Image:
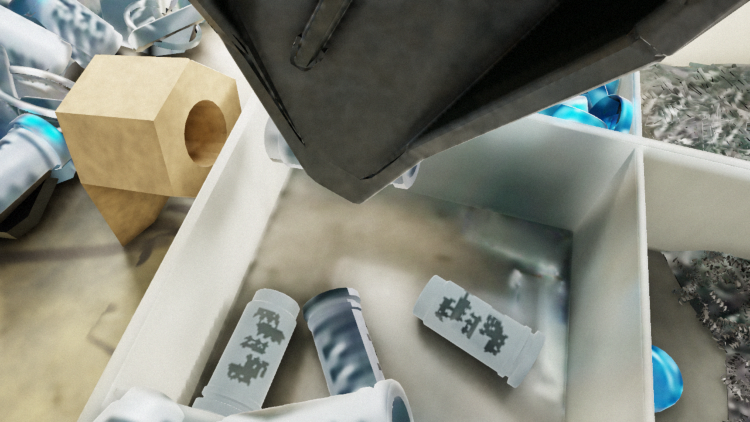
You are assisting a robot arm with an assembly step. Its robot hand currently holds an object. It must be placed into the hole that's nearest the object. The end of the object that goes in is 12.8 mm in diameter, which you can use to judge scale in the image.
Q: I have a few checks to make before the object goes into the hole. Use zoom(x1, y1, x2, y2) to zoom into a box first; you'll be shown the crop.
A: zoom(170, 40, 350, 220)
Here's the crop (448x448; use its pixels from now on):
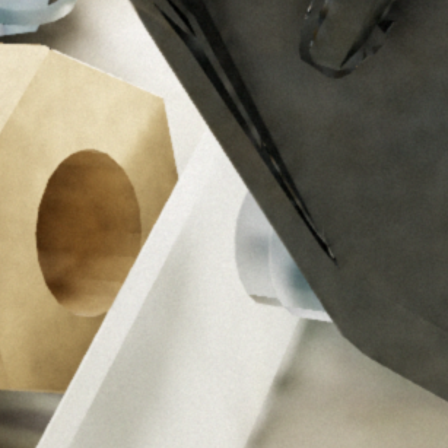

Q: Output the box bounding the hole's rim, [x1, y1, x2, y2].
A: [35, 149, 141, 317]

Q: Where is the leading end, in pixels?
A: [267, 236]

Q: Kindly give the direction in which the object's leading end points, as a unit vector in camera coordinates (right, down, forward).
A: [-0.94, -0.16, 0.32]

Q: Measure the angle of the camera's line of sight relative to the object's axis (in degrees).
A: 60.3

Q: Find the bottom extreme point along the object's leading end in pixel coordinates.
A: [261, 304]

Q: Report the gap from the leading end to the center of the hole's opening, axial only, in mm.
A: 19.9

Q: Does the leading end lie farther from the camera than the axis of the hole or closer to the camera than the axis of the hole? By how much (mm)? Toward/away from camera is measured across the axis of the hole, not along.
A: 2.5 mm closer

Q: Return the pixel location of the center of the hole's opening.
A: [91, 234]
